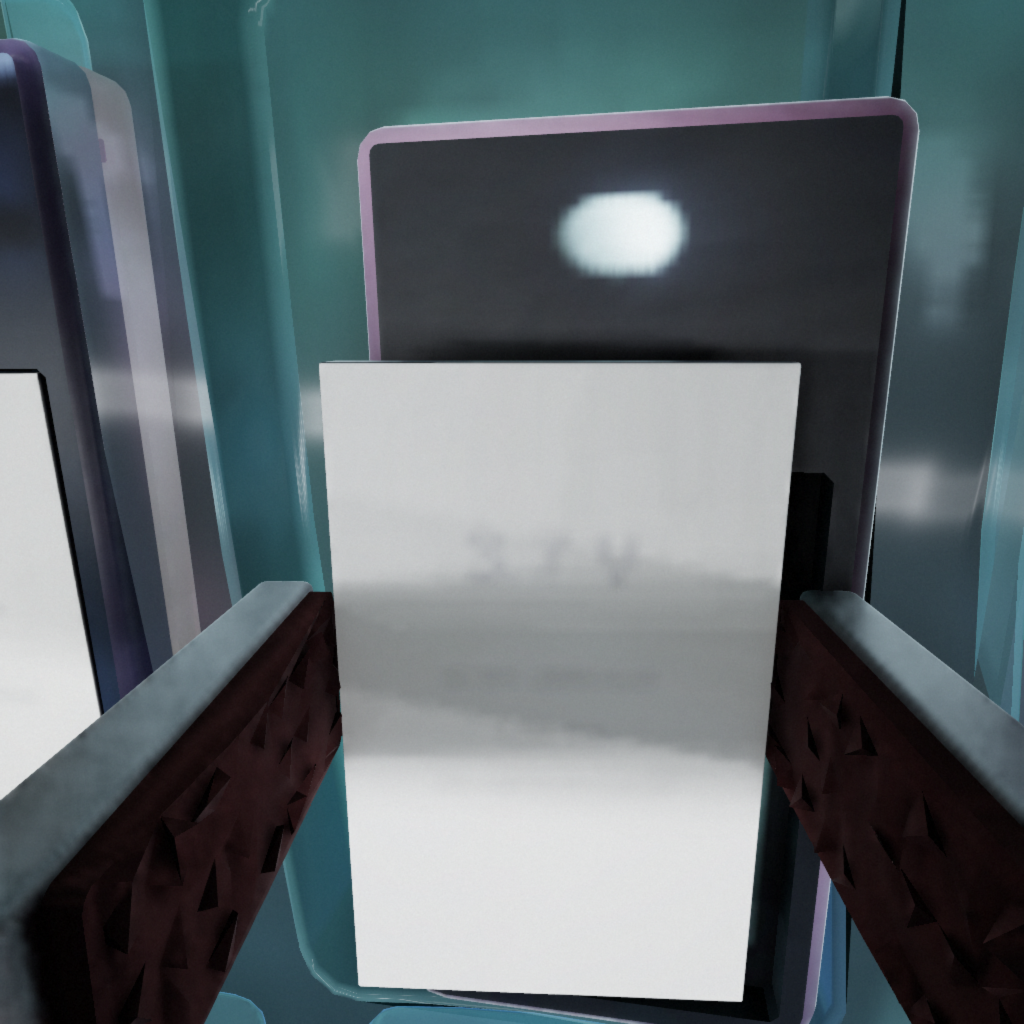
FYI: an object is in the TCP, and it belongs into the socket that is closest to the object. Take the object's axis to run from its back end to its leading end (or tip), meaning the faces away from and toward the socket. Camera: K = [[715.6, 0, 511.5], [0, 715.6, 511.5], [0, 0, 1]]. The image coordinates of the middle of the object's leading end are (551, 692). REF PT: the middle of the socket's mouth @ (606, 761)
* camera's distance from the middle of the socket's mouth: 8.8 cm
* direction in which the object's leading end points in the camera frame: [0.05, -0.24, 0.97]
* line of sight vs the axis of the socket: 33.5 deg
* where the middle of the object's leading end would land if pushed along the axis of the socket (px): (558, 662)
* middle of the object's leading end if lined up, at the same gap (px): (604, 798)

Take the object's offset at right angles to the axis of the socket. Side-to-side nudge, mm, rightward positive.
6.9 mm

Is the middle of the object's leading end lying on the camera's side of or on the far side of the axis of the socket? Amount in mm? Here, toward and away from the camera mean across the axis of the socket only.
11.4 mm to the camera's side

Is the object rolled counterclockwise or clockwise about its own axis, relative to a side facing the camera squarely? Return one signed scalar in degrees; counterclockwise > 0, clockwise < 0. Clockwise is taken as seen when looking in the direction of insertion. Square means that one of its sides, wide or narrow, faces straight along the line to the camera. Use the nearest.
-1.3

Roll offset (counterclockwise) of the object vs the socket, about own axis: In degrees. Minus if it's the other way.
-0.3

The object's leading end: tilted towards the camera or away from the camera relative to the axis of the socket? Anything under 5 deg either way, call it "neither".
neither

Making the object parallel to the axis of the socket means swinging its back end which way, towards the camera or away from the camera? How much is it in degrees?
1.5 deg away

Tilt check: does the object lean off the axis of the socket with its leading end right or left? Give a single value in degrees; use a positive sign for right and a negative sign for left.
-6.4
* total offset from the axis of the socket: 13.3 mm
